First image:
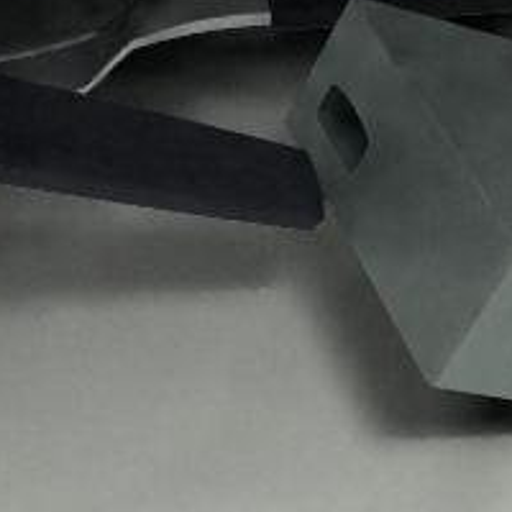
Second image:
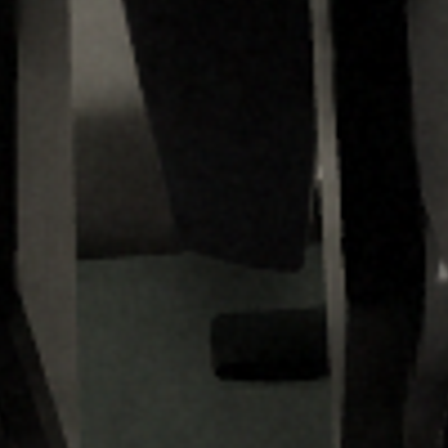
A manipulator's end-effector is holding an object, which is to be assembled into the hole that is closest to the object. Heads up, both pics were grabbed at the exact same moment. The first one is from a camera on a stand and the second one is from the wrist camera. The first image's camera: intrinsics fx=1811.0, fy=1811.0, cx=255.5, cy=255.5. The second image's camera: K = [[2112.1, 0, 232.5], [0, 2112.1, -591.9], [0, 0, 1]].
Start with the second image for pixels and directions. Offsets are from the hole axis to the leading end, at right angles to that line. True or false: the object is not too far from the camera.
False

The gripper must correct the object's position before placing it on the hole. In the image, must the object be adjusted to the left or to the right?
To the right

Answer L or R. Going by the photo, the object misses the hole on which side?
L

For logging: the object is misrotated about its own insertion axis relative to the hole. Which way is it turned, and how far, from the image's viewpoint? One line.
clockwise 16 degrees

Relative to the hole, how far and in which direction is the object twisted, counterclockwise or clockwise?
It's twisted 16° clockwise.

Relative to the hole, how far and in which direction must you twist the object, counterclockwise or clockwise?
Twist it 16° counterclockwise.
